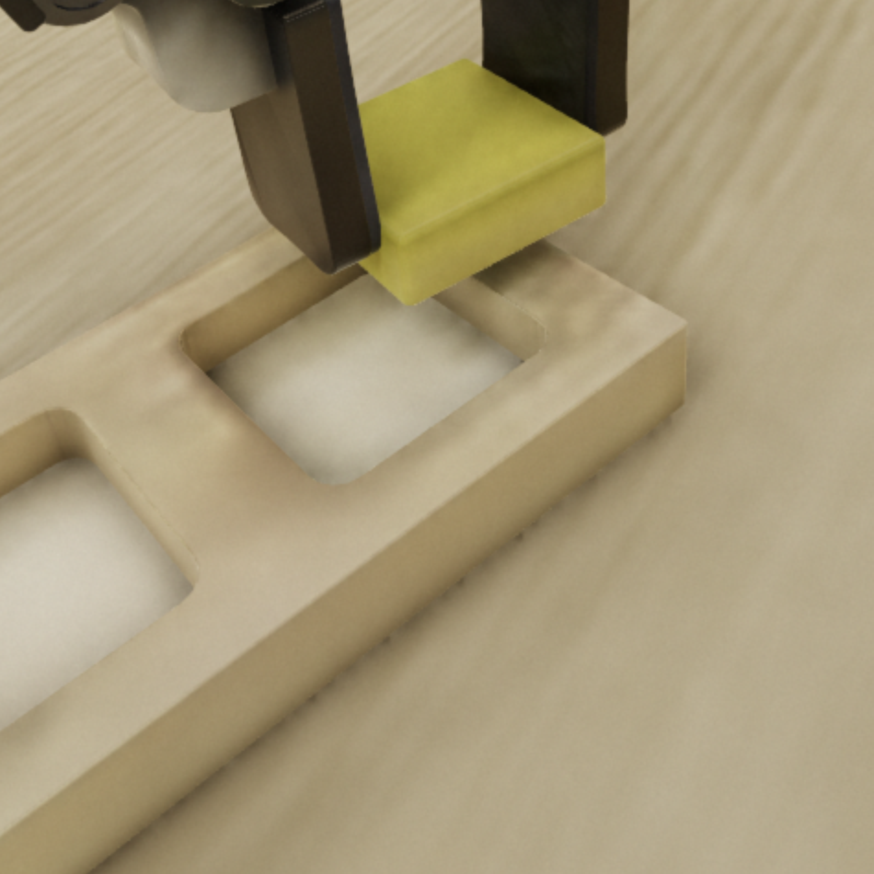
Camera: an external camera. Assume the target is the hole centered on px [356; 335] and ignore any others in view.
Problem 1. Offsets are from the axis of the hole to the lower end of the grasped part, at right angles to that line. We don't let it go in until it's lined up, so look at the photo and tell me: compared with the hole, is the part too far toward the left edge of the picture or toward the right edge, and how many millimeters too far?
Toward the right edge, 13.5 mm

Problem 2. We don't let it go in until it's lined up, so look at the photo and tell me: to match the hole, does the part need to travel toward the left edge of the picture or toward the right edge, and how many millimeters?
Toward the left edge, 13.5 mm

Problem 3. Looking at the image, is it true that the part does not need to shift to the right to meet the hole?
Yes

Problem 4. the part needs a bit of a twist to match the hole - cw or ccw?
ccw

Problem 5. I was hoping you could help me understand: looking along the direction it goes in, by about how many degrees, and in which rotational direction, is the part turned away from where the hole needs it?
6° clockwise

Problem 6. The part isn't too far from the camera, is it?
Yes, it is.

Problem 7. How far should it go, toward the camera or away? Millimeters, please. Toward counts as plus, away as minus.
+16.9 mm
